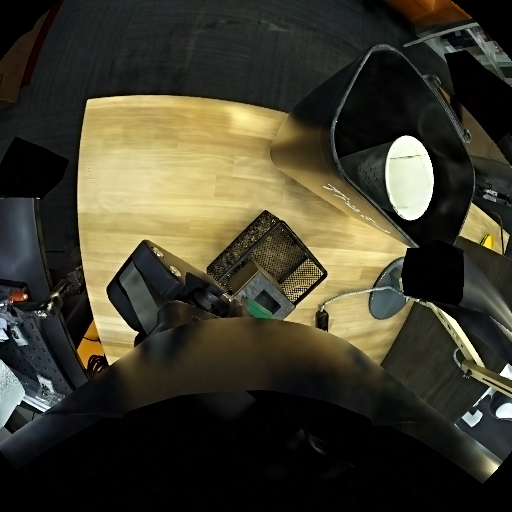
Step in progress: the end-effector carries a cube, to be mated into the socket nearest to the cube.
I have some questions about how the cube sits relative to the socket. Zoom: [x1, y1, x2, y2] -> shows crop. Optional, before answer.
[200, 260, 310, 370]
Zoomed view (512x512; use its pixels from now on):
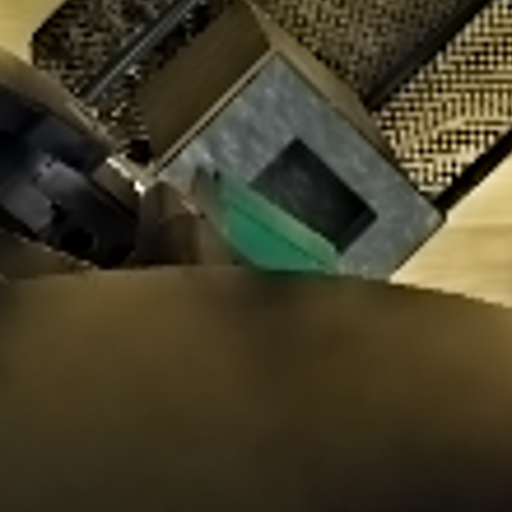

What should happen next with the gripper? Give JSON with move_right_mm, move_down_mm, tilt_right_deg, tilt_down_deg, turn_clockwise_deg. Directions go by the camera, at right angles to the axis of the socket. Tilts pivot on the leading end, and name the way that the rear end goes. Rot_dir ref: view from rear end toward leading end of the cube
{"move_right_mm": 14.1, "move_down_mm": 2.6, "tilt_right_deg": 0, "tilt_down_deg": 0, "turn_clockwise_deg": 10}
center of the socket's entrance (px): [297, 217]
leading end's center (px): [237, 262]
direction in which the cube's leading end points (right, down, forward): [-0.02, 0.02, 1.00]

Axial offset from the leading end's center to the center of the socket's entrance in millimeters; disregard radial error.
Can't tell exactly when looking along the axis: probably 47 to 72 mm. A side view would settle it.
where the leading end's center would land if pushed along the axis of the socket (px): [236, 207]
